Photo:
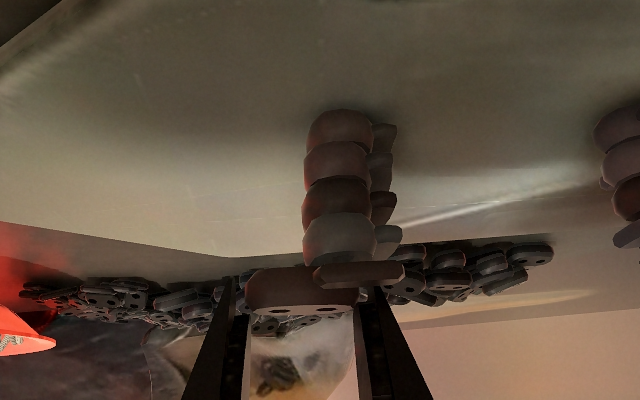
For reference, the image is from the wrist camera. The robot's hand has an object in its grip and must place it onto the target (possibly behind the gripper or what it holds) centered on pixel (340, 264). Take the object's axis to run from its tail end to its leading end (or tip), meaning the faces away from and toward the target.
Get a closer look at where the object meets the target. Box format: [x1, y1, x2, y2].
[170, 160, 410, 400]
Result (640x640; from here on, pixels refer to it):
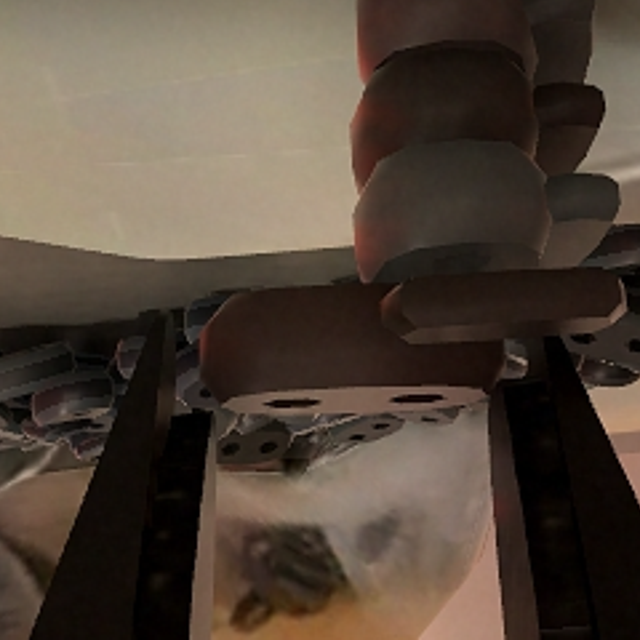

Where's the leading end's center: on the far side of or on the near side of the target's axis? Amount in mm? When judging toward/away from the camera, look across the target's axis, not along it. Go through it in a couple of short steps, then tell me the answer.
Leading end at (352, 302), target at (453, 278)
Gap along the axis ≈ 0.7 mm
Pushed straight on, it lands at (351, 294)
Its miss has a component of 7.8 px to the far side
Scale that way ≈ 3.2 px/mm
Offset = 7.8 / 3.2 = 2.4 mm
Answer: 2.4 mm to the far side

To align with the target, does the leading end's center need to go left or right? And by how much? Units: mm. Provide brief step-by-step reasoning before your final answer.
Leading end at (352, 302), target at (453, 278)
Gap along the axis ≈ 0.7 mm
Pushed straight on, it lands at (351, 294)
Its miss has a component of 102.7 px left
Scale that way ≈ 13.61 px/mm
Offset = 102.7 / 13.61 = 7.5 mm
Answer: 7.5 mm right

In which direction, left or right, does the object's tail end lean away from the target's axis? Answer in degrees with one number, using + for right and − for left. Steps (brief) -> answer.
Leading end at (352, 302)
10 mm back along its center line: (356, 440)
If it were straight, that would be at (360, 440)
The difference has a component of 3.6 px left
At about 14.02 px/mm, that's 3.6 / 14.02 = 0.3 mm
Its tail end leans asin(0.3 / 10) = 2° that way, so its leading end points right
Answer: -2

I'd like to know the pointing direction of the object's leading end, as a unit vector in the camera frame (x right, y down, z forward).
[-0.05, -0.93, 0.36]

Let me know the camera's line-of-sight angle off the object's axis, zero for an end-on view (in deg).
77

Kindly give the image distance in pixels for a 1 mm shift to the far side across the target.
3.3

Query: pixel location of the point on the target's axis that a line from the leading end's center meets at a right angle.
(454, 287)
